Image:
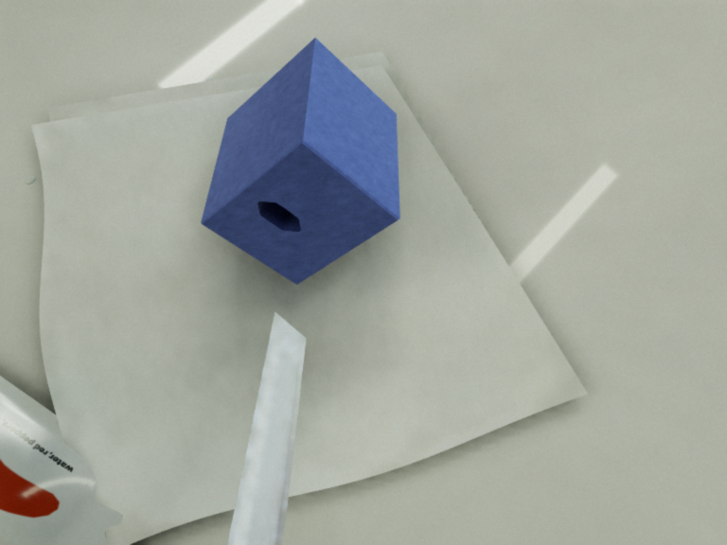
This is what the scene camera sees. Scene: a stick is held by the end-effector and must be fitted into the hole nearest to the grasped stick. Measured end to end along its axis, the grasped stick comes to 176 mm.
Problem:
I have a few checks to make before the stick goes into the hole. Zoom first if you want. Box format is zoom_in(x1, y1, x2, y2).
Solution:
zoom_in(120, 130, 460, 470)
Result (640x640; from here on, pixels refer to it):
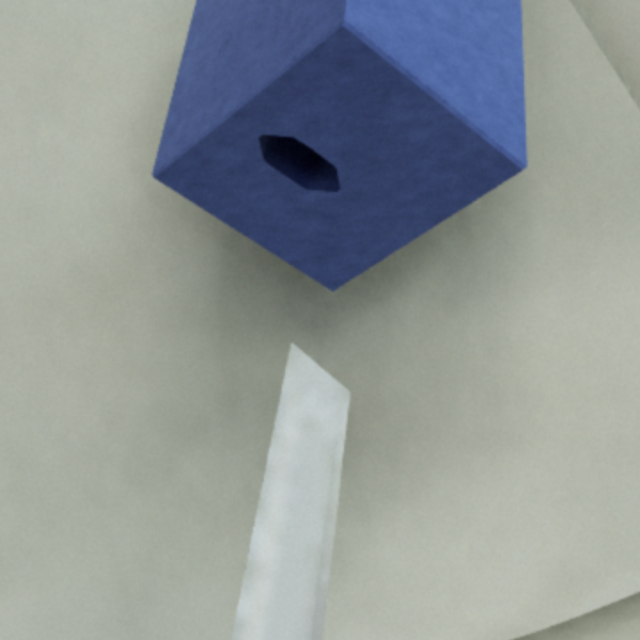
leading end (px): (321, 368)
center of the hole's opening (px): (300, 164)
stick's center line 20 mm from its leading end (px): (302, 488)
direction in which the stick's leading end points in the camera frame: [-0.01, -0.47, 0.88]
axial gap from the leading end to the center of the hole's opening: 30.4 mm
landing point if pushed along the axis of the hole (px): (342, 165)
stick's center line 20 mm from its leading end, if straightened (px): (302, 540)

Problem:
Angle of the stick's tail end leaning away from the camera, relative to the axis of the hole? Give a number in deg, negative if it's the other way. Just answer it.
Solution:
-21.2

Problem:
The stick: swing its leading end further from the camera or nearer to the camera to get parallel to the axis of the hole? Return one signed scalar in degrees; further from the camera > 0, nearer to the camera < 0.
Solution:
-21.2

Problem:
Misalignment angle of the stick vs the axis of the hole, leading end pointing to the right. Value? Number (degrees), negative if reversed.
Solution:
2.1

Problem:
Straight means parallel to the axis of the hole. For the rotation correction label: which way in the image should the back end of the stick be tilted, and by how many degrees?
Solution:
Right, 2.1°

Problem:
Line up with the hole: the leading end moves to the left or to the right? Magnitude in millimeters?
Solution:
5.1 mm left

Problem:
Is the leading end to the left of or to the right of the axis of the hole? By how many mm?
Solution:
5.1 mm right
